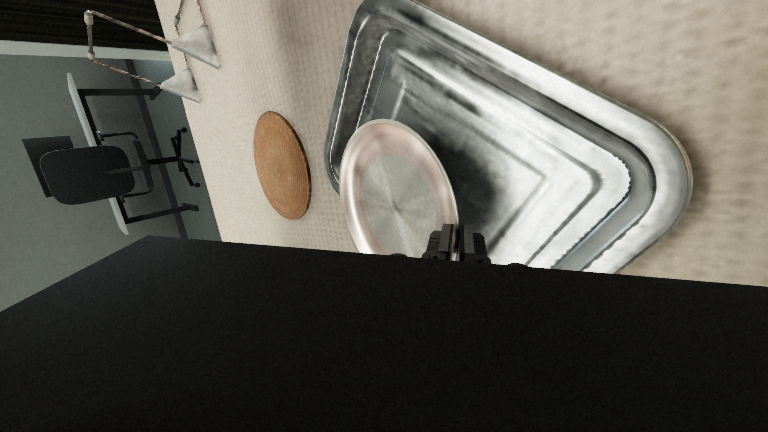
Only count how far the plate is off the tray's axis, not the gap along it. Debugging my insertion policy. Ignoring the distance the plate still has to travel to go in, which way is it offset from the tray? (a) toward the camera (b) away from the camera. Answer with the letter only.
b

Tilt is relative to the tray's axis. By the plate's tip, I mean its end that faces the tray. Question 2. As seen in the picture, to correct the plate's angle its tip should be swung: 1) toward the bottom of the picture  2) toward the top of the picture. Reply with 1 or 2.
2

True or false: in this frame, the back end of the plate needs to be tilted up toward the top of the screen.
False

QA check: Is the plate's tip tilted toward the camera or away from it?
The tip is tilted 5° toward the camera.

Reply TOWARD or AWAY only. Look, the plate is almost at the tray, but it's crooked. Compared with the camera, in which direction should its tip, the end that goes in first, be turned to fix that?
AWAY

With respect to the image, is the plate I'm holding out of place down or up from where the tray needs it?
down

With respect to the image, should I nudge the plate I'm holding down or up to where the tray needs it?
up
